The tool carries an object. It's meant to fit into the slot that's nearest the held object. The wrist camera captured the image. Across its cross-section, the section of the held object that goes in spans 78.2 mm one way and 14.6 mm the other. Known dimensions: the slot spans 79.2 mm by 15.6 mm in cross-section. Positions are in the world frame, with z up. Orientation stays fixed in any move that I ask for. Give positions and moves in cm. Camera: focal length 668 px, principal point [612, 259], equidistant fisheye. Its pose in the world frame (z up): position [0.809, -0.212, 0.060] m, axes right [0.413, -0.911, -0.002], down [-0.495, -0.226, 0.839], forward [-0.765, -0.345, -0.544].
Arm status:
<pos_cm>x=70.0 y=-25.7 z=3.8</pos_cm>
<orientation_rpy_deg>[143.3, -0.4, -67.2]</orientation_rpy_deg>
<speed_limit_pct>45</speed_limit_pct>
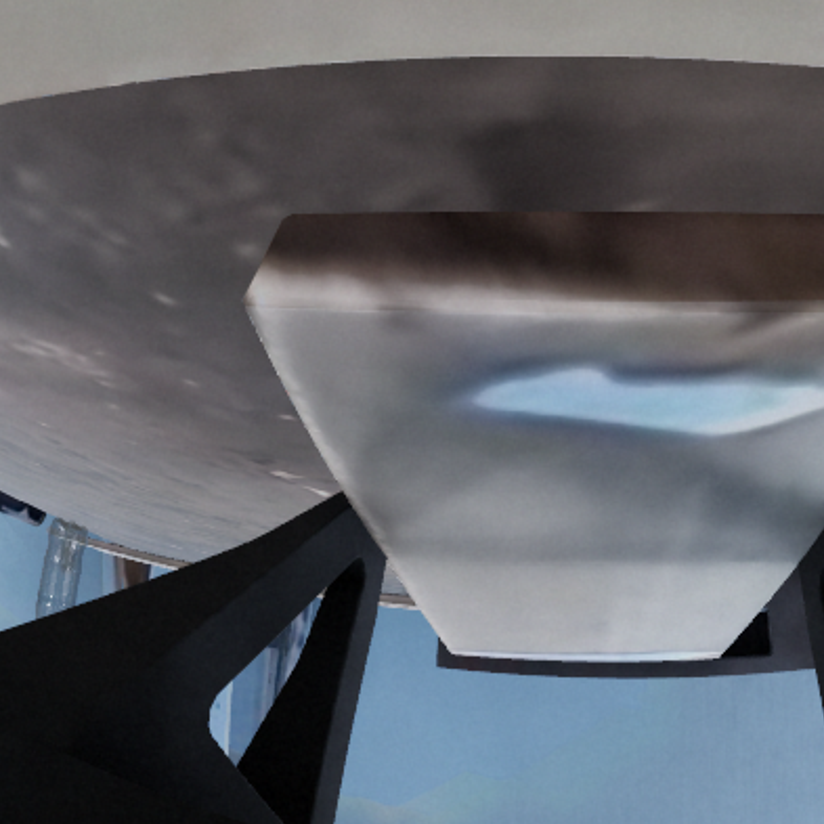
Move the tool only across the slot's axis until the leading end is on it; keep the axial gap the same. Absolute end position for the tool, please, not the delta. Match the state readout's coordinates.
x=70.9 y=-26.9 z=3.8
